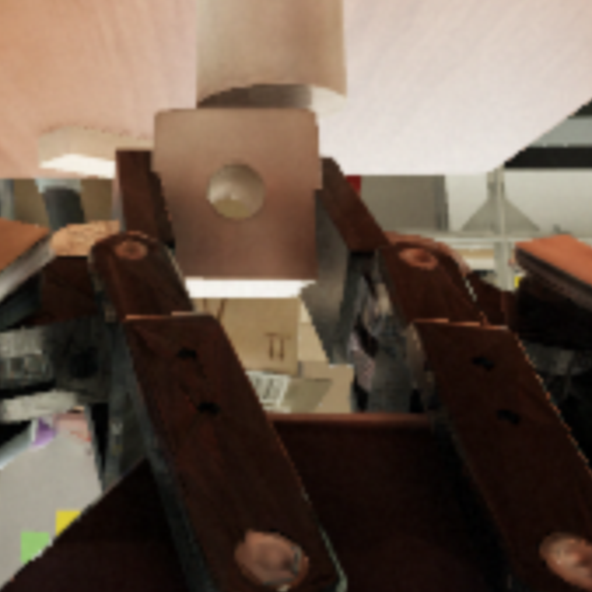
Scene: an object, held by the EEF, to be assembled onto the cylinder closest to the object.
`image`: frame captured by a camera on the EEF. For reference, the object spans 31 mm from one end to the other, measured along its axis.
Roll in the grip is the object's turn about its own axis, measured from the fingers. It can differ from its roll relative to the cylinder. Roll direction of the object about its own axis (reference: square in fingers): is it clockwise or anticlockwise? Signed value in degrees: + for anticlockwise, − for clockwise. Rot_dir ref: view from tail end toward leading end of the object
7.4

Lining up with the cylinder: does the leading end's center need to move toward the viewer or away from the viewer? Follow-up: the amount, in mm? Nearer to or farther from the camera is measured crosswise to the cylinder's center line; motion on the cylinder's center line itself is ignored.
Can't tell exactly from this view: probably between 4 mm toward and 6 mm away. I'd look again from closer, or from another side.

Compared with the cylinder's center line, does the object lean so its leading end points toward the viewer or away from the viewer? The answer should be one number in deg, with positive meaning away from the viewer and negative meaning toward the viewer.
1.0
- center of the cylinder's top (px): (270,107)
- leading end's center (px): (229,129)
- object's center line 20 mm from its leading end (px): (231,233)
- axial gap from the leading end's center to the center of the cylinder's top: 4 mm
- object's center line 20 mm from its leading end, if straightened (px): (232,233)
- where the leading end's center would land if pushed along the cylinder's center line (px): (229,109)
